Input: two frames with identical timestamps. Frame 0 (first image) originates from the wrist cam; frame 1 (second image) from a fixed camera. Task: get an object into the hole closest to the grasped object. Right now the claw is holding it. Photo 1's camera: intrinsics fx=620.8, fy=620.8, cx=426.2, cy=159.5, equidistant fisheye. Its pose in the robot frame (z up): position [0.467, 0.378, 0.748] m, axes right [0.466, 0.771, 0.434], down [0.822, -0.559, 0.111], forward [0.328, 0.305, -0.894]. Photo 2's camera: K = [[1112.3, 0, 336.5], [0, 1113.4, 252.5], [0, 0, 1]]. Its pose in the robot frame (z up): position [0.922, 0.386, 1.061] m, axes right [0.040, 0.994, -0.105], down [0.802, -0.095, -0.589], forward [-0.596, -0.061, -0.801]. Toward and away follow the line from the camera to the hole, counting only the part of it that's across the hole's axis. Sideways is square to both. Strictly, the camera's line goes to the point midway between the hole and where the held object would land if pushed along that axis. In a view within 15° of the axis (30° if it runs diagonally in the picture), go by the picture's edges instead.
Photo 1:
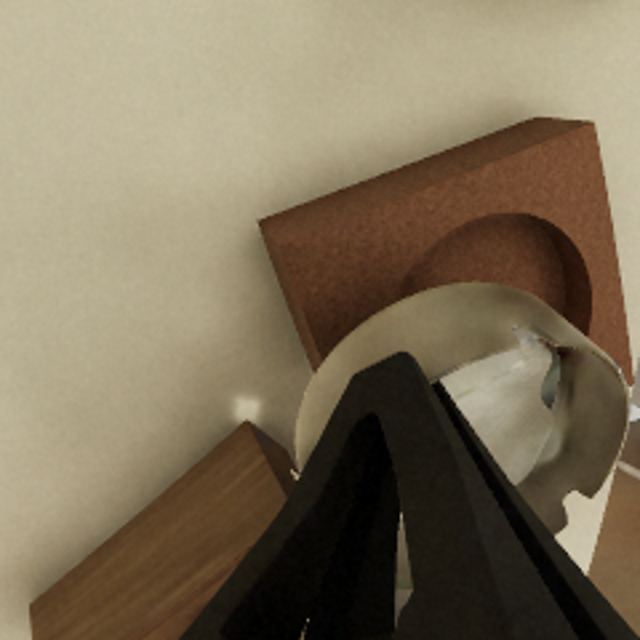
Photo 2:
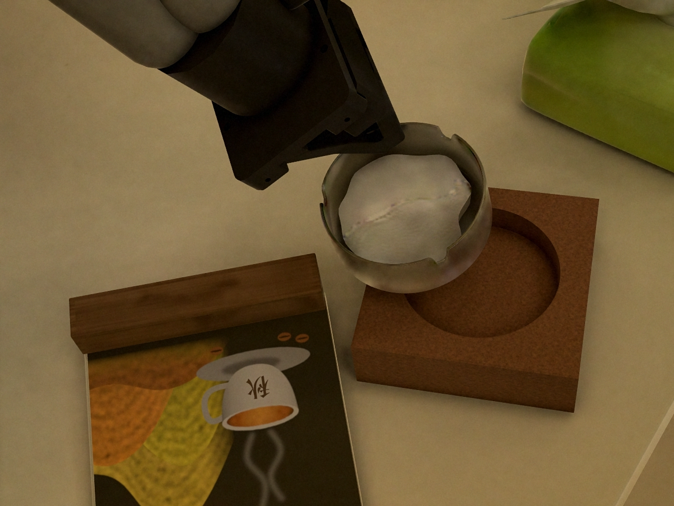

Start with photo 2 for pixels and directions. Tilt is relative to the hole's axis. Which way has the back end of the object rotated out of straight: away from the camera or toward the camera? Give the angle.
Toward the camera, 7°
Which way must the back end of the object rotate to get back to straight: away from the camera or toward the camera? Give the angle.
Away from the camera, 7°
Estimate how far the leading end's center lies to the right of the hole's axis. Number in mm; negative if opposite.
-33.2
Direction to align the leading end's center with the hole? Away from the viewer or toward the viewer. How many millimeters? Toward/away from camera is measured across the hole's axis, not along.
toward, 10.9 mm
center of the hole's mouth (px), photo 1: (496, 334)
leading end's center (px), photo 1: (441, 411)
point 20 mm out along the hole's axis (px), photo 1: (530, 356)
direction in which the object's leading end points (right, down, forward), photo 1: [-0.39, -0.27, 0.88]
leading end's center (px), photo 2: (411, 222)
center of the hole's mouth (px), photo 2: (479, 269)
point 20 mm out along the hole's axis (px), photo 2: (479, 246)
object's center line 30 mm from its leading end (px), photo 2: (401, 191)
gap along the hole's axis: 28.0 mm
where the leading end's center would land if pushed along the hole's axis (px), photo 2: (414, 255)
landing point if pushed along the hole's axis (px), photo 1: (400, 370)
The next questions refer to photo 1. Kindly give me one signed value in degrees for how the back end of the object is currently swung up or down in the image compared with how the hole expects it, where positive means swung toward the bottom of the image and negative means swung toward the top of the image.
+9°
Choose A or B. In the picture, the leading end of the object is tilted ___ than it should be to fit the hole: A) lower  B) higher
B
